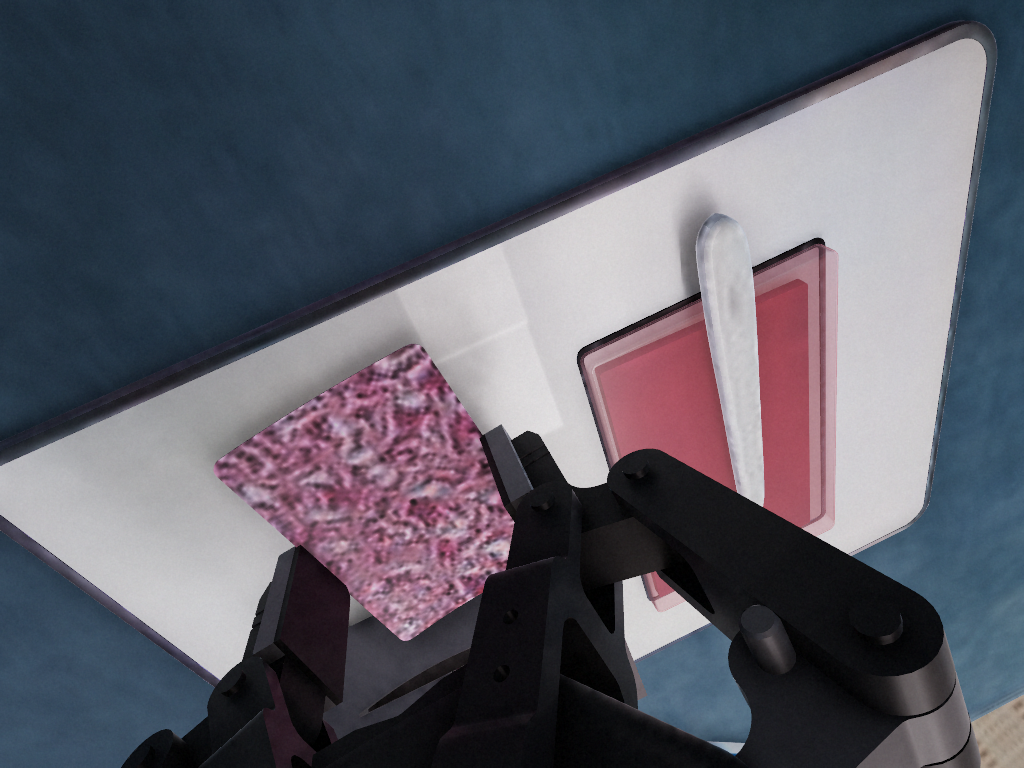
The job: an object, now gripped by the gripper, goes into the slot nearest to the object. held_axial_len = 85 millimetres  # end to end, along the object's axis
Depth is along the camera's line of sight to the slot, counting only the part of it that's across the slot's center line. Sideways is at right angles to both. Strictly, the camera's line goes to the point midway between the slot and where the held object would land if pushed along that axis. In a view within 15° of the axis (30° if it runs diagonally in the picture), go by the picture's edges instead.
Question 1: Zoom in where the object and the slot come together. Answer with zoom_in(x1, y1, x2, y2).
zoom_in(190, 160, 760, 730)
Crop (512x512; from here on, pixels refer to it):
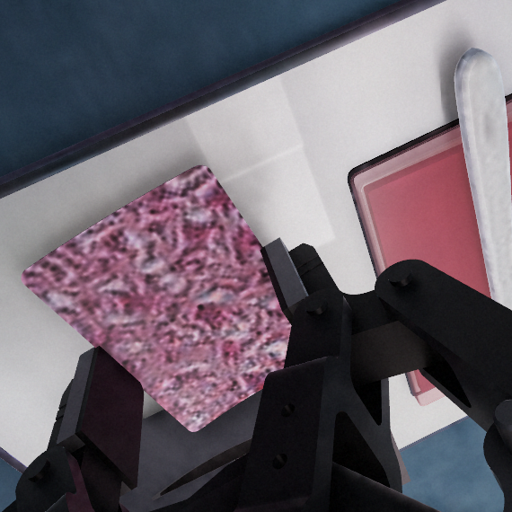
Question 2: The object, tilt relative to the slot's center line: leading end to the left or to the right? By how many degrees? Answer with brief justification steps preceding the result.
Leading end at (263, 391)
50 mm back along its center line: (184, 301)
If it were straight, that would be at (203, 296)
The difference has a component of 18.3 px to the left
At about 3.6 px/mm, that's 18.3 / 3.6 = 5.1 mm
Its back end leans asin(5.1 / 50) = 6° that way, so its leading end points to the right
So: 6° right
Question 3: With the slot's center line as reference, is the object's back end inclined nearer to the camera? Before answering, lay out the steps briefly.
If it were straight, the object would be seen about 38° from end-on
It's seen about 42° from end-on
Its back end leans 42 - 38 = 4° further from the camera, so its leading end points nearer to the camera
So: No
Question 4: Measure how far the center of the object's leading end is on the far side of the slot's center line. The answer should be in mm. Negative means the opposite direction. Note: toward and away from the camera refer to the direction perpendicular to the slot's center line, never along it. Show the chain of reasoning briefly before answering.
Leading end at (263, 391), slot at (235, 452)
Gap along the axis ≈ 15.6 mm
Pushed straight in, it lands at (277, 414)
Its miss has a component of 1.8 px further from the camera
Scale that way ≈ 2.44 px/mm
Offset = 1.8 / 2.44 = 0.7 mm
So: +0.7
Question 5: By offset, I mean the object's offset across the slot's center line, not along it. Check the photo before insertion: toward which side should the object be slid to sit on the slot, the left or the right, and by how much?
The left, 18.9 mm
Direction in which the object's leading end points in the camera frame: [0.43, 0.71, 0.56]
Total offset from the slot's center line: 18.9 mm
